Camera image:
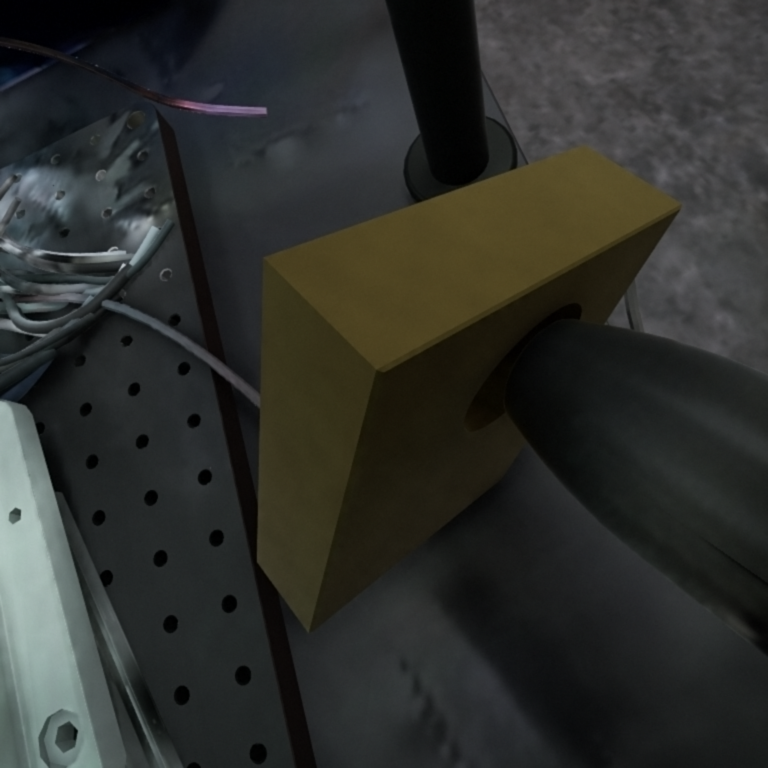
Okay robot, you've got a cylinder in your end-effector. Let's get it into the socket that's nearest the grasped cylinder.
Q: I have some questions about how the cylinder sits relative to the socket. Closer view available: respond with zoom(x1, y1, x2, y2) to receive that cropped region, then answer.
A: zoom(350, 210, 760, 620)
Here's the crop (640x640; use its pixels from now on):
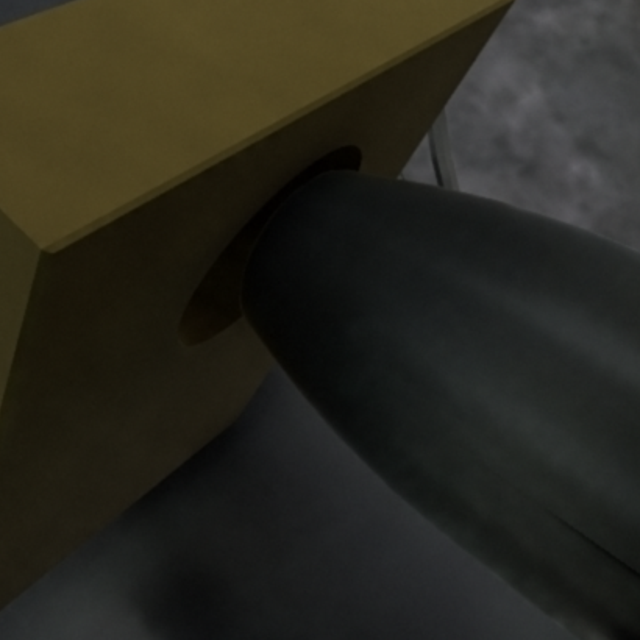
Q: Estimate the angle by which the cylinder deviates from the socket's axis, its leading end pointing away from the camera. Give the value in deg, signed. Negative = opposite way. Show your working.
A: If it were straight, the cylinder would be seen about 77° from end-on
It's seen about 64° from end-on
Its rear end leans 77 - 64 = 13° nearer to the camera, so its leading end points further from the camera
=> +13
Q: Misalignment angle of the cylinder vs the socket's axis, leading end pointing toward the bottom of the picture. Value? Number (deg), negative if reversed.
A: +7
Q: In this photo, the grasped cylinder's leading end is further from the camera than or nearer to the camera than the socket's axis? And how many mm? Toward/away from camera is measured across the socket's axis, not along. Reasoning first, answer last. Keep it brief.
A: Leading end at (294, 246), socket at (270, 251)
Gap along the axis ≈ 3.1 mm
Pushed straight in, it lands at (278, 232)
Its miss has a component of 6.3 px nearer to the camera
Scale that way ≈ 1.71 px/mm
Offset = 6.3 / 1.71 = 3.7 mm
=> 3.7 mm nearer
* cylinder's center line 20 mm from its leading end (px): (418, 322)
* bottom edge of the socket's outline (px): (184, 346)
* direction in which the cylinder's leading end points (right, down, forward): [-0.62, -0.50, 0.61]
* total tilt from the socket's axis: 15°
